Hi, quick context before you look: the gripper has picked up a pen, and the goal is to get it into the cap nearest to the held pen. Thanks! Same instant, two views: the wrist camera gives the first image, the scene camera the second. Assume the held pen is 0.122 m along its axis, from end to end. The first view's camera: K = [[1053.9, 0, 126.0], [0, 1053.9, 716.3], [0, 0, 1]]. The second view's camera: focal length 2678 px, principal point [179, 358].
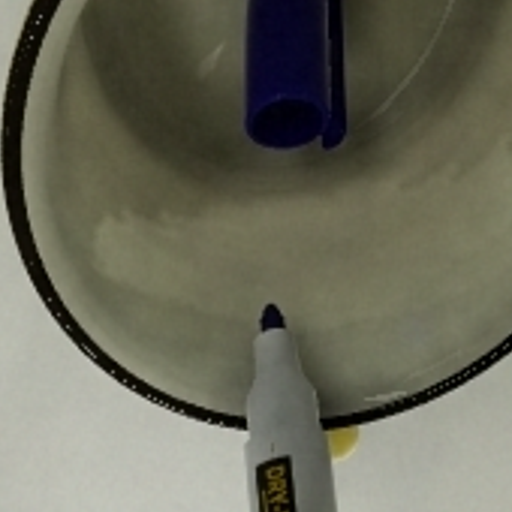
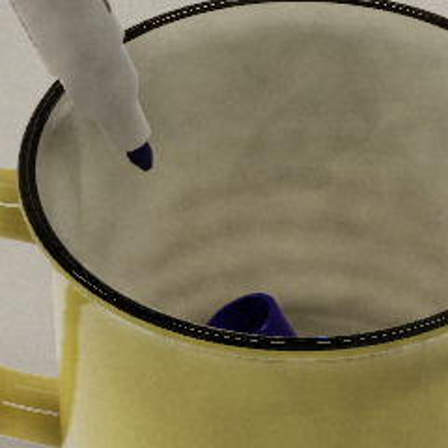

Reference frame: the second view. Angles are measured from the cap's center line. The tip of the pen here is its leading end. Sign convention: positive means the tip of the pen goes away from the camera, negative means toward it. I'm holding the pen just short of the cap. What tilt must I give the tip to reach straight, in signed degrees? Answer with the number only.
-8

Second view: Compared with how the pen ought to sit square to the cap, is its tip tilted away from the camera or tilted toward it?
Away from the camera

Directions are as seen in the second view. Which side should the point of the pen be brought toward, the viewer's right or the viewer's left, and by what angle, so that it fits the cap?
The viewer's right, 4°

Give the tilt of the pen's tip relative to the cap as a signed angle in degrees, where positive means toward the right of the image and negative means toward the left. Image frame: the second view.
-4°

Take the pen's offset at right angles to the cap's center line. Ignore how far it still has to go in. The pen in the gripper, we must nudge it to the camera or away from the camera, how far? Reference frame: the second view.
To the camera, 3 mm.

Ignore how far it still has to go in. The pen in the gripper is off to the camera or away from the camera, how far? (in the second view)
Away from the camera, 3 mm.

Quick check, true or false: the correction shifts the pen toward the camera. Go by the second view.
True

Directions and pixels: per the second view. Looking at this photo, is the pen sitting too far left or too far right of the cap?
It's sitting too far right.
